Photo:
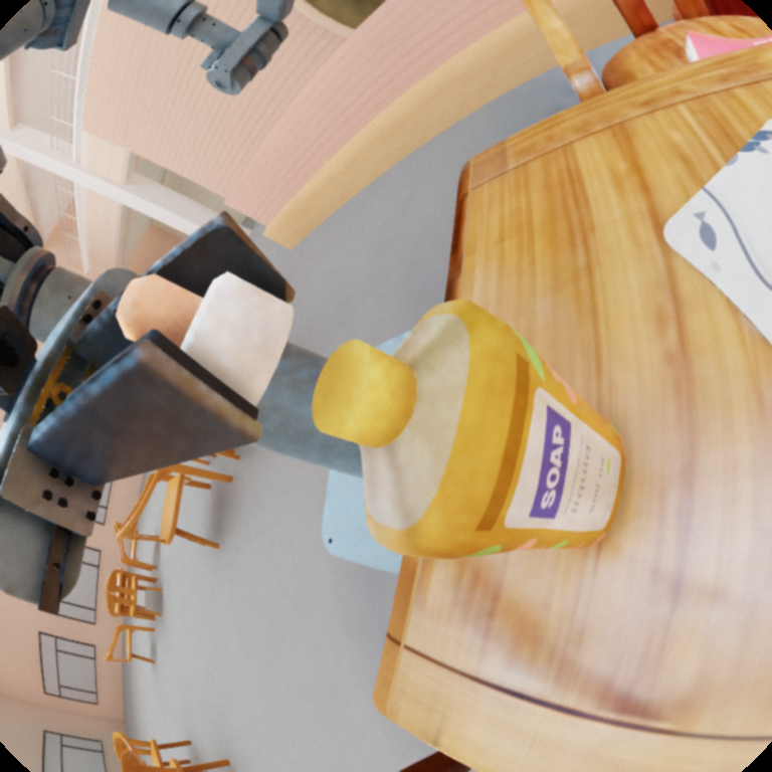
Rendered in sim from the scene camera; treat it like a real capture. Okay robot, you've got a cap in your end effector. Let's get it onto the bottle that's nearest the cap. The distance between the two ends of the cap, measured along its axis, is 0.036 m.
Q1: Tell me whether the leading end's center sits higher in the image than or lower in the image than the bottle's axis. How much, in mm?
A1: 2.2 mm lower
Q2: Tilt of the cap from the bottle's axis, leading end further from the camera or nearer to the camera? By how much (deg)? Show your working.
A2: If it were straight, the cap would be seen about 74° from end-on
It's seen about 78° from end-on
Its rear end leans 78 - 74 = 4° further from the camera, so its leading end points nearer to the camera
=> 4 degrees nearer
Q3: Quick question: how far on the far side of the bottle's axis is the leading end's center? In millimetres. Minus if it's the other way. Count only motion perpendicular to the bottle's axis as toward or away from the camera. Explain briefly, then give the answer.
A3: Leading end at [261, 363], bottle at [338, 385]
Gap along the axis ≈ 19.4 mm
Pushed straight on, it lands at [327, 389]
Its miss has a component of 9.0 px further from the camera
Scale that way ≈ 1.85 px/mm
Offset = 9.0 / 1.85 = 4.9 mm
=> 4.9
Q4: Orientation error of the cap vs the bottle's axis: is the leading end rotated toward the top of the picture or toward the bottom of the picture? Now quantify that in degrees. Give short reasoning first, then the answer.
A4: Leading end at [261, 363]
30 mm back along its center line: [147, 309]
If it were straight, that would be at [144, 314]
The difference has a component of 5.7 px toward the top of the picture
At about 4.59 px/mm, that's 5.7 / 4.59 = 1.2 mm
Its rear end leans asin(1.2 / 30) = 2° that way, so its leading end points toward the bottom of the picture
=> 2 degrees down
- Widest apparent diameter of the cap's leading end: 130 px
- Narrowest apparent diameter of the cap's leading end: 27 px
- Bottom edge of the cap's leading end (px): [235, 422]
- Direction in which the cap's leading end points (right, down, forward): [0.76, 0.38, 0.52]
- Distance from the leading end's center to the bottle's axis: 5.3 mm
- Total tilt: 5 degrees
